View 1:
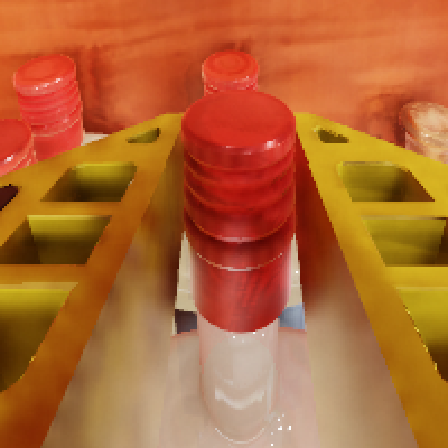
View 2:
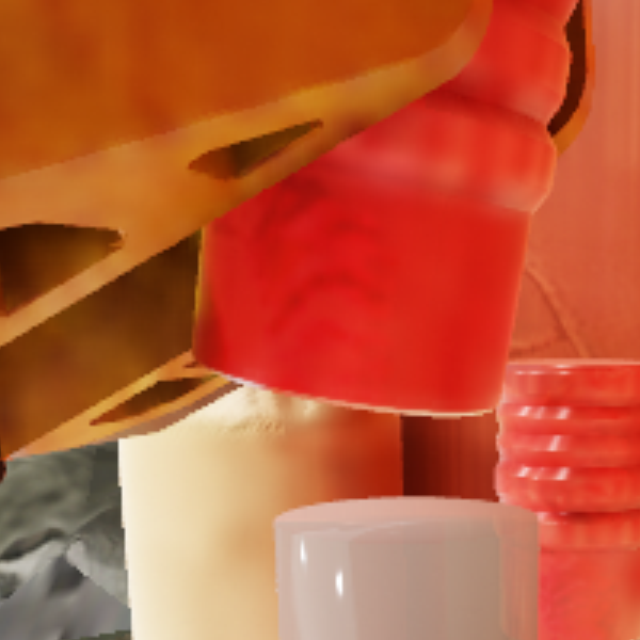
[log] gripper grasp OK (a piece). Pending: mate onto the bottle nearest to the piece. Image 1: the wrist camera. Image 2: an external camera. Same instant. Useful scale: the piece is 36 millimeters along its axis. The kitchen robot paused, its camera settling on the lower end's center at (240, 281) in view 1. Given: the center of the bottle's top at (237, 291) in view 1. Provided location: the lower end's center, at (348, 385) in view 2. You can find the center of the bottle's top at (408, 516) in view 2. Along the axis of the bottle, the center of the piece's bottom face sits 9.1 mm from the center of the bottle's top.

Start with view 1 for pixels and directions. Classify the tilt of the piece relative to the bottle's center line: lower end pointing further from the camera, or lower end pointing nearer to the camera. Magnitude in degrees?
11° nearer

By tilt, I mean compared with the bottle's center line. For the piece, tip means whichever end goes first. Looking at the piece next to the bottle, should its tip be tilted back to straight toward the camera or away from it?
Its tip should be tilted back away from the camera.

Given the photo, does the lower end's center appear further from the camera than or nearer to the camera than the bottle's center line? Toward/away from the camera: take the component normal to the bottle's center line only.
Nearer

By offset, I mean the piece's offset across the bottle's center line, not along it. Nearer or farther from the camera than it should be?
nearer
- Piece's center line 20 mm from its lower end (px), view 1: (239, 191)
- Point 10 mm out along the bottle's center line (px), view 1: (236, 259)
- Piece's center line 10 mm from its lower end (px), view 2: (368, 232)
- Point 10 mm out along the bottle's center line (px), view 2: (403, 370)
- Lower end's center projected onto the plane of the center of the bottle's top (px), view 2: (354, 516)
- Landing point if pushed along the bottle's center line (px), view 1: (241, 311)
